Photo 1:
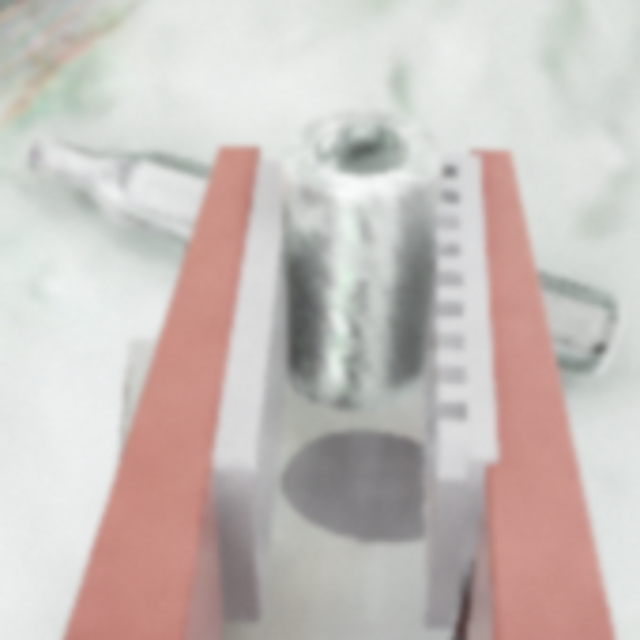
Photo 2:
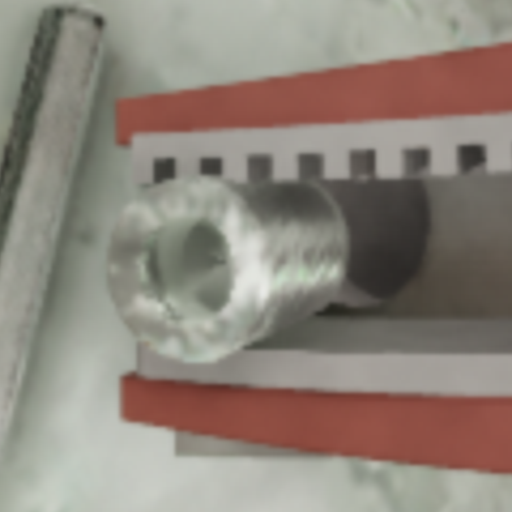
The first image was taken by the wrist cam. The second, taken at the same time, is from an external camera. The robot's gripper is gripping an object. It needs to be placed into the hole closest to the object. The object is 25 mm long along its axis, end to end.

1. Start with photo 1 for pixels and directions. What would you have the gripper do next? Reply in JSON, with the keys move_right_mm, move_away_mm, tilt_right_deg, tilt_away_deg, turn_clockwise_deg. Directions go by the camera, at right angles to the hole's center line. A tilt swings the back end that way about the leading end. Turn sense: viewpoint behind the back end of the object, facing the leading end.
{"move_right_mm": 3.3, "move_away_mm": -2.4, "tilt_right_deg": 5, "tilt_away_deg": 8, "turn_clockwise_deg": 0}
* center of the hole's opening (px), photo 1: (373, 487)
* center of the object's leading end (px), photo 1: (356, 370)
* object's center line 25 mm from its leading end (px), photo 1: (361, 151)
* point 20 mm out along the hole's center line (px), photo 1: (400, 320)
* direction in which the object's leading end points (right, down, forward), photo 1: [0.04, 0.71, 0.70]
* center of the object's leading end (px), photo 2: (288, 247)
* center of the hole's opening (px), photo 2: (356, 220)
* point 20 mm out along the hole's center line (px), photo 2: (279, 210)
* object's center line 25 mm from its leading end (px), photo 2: (187, 270)
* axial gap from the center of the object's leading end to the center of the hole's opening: 12.1 mm
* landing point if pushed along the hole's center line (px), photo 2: (334, 250)
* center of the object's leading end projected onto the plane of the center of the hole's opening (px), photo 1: (343, 467)

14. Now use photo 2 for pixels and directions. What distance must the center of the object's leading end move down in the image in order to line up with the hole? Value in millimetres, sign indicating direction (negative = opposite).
-3.4

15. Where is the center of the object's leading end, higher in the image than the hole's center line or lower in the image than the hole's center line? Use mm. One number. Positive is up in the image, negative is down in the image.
-3.4

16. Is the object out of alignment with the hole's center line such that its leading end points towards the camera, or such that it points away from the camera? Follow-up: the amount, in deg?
away, 8°

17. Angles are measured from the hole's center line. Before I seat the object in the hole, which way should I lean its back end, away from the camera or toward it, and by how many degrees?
Away from the camera, by 8 degrees.
